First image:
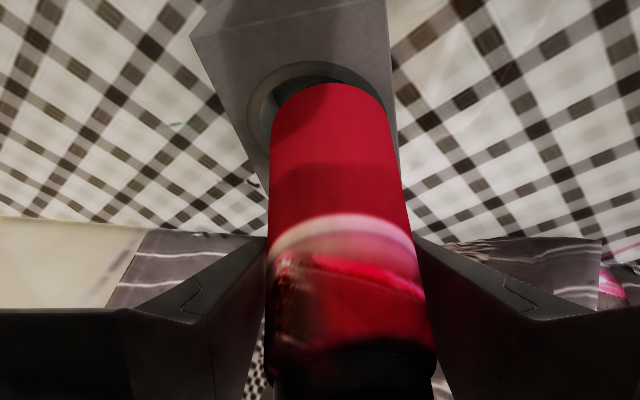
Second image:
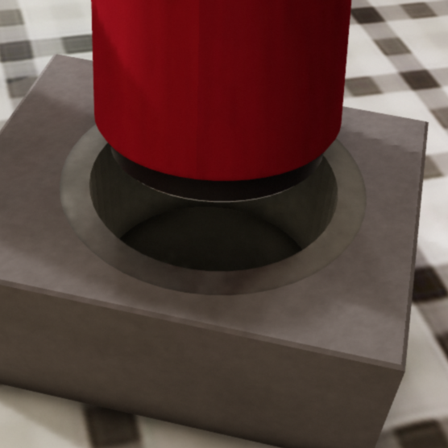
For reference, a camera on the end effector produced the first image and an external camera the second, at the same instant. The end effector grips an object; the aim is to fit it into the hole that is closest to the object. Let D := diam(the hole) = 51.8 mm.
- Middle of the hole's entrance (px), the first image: x=316, y=127
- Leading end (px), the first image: x=329, y=129
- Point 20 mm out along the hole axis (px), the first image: x=311, y=157
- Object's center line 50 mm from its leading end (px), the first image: x=336, y=209
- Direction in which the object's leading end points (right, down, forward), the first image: [-0.03, -0.69, 0.73]
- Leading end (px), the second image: x=217, y=145
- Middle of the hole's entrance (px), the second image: x=214, y=181
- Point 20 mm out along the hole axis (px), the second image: x=219, y=99
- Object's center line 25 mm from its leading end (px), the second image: x=220, y=28
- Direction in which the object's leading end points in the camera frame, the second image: [-0.04, 0.75, 0.66]
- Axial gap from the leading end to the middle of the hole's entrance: 4 mm
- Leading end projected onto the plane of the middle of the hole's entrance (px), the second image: x=216, y=160
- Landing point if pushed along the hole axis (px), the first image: x=329, y=123
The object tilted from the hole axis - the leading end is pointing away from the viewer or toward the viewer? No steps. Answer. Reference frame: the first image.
Away
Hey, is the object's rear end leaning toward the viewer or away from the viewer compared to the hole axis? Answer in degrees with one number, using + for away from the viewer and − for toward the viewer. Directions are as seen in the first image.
-5
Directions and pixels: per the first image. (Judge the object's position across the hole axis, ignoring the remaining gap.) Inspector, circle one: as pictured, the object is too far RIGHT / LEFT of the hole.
Right
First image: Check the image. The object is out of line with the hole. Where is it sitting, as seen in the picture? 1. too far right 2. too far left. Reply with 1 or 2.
1
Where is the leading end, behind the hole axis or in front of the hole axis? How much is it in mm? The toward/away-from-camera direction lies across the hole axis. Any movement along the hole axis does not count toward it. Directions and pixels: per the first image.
In front, 3 mm
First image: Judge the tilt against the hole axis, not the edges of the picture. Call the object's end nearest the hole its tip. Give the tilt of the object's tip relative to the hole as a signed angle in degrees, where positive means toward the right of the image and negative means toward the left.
-6°
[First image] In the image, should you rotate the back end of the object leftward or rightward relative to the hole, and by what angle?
Leftward, 6°
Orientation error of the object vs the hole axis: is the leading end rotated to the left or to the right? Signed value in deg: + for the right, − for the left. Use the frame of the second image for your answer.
1
